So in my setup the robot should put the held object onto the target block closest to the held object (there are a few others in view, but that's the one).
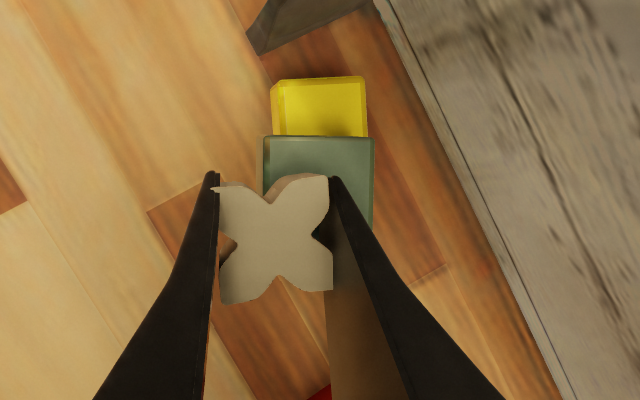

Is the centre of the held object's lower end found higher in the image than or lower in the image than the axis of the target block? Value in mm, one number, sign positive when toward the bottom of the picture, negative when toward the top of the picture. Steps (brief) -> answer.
Leading end at (266, 226), target block at (320, 193)
Gap along the axis ≈ 4.4 mm
Pushed straight on, it lands at (264, 223)
Its miss has a component of 29.2 px toward the bottom of the picture
Scale that way ≈ 3.8 px/mm
Offset = 29.2 / 3.8 = 7.7 mm
Final answer: 7.7
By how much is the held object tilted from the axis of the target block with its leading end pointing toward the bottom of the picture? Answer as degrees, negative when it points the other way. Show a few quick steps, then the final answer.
Leading end at (266, 226)
20 mm back along its center line: (272, 236)
If it were straight, that would be at (273, 241)
The difference has a component of 4.6 px toward the top of the picture
At about 4.52 px/mm, that's 4.6 / 4.52 = 1.0 mm
Its tail end leans asin(1.0 / 20) = 3° that way, so its leading end points toward the bottom of the picture
Final answer: 3
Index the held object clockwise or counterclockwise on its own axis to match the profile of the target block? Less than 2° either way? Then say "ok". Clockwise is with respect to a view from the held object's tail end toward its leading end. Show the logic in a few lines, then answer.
Across its leading end, its midline runs from (215, 232) to (315, 220)
Matched to the target block, that would run from (215, 226) to (315, 225)
So it's rolled about 7° counterclockwise
Final answer: Clockwise
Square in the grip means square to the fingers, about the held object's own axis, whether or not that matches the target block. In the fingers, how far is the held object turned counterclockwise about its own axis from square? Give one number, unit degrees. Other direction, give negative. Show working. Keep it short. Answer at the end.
Across its leading end, its midline runs from (215, 232) to (315, 220)
Square in the fingers, that would run from (215, 225) to (315, 227)
So it's rolled about 9° counterclockwise
Final answer: 9
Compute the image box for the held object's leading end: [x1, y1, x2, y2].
[209, 172, 320, 281]
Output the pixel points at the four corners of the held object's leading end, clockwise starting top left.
(209, 183), (310, 172), (320, 267), (221, 281)
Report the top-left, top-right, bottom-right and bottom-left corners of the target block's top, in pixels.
(263, 135), (376, 137), (373, 247), (262, 249)
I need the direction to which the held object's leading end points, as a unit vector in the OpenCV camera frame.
[-0.17, -0.07, 0.98]
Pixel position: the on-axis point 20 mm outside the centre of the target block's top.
(335, 202)
